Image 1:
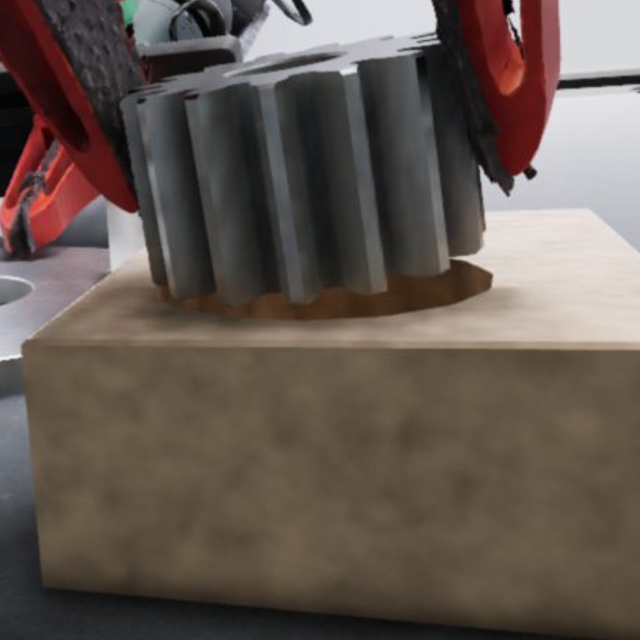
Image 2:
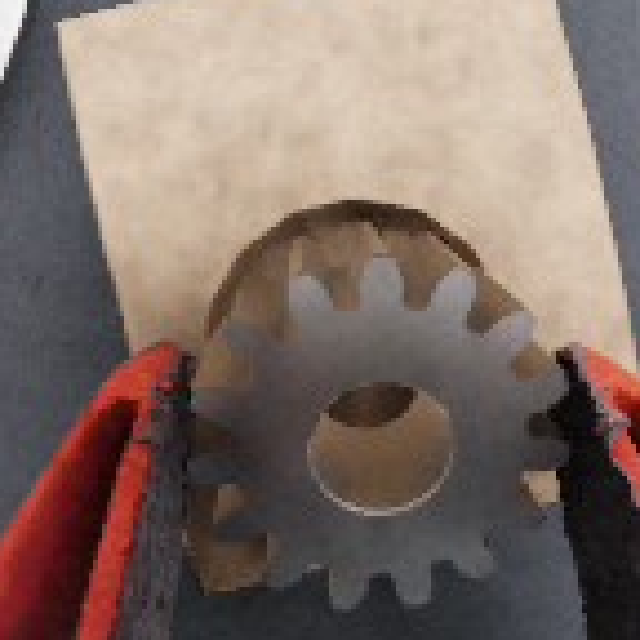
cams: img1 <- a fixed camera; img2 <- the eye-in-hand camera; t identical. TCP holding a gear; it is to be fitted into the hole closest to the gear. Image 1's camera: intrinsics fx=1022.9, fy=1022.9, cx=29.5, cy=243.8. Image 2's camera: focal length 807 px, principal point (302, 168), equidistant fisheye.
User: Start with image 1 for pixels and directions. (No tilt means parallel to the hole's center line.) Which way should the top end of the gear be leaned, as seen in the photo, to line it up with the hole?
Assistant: Right
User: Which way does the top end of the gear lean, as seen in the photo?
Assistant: Left
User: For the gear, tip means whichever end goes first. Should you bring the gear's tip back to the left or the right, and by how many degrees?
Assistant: The left, 5°
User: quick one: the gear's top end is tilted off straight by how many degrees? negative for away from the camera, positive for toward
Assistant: +5°
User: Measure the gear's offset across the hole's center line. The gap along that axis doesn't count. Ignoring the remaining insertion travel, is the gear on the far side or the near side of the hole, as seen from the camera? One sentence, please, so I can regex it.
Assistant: It is on the near side.
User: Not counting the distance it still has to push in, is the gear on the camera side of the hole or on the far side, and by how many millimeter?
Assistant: On the camera side, 2.3 mm.
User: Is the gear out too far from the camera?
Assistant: No
